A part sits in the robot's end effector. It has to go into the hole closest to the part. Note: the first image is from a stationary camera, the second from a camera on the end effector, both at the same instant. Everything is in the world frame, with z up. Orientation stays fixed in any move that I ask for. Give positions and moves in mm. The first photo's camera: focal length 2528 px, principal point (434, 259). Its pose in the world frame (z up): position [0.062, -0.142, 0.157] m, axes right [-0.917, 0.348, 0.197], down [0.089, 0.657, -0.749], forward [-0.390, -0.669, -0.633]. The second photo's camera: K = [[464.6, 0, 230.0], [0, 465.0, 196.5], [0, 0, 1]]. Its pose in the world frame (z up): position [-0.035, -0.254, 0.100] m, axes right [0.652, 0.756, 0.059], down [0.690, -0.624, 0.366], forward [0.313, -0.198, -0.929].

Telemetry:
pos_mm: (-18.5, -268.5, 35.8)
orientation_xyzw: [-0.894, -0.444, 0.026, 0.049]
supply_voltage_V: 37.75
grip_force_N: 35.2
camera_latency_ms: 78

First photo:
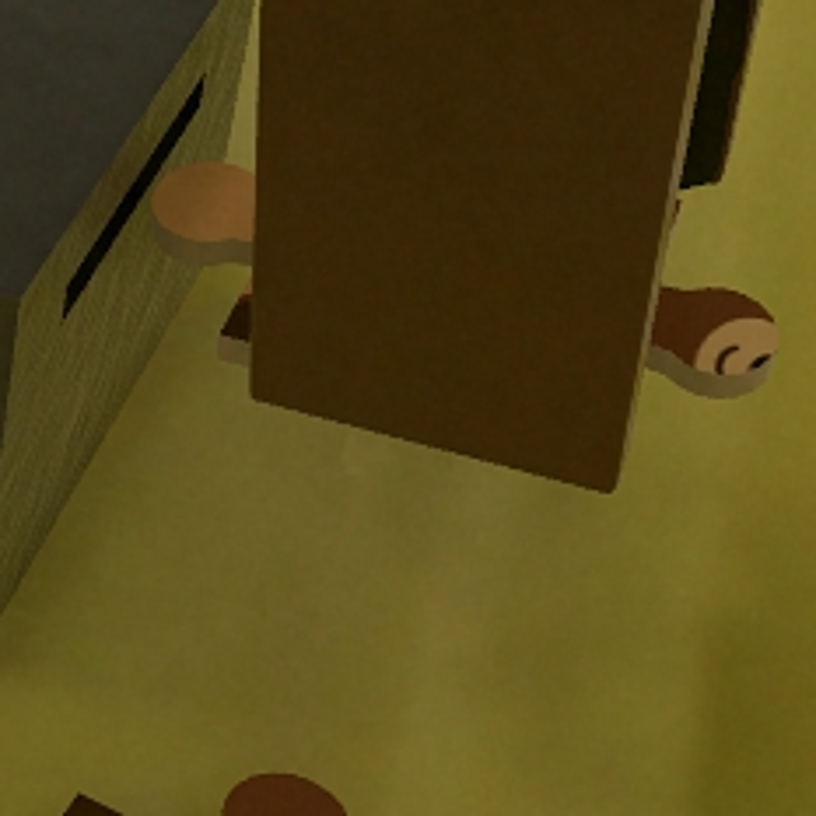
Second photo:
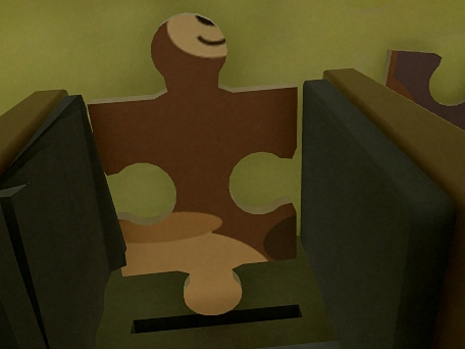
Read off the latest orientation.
[-0.894, -0.444, 0.026, 0.049]

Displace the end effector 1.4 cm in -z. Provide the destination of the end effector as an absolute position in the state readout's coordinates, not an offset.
(-18.5, -268.5, 21.8)
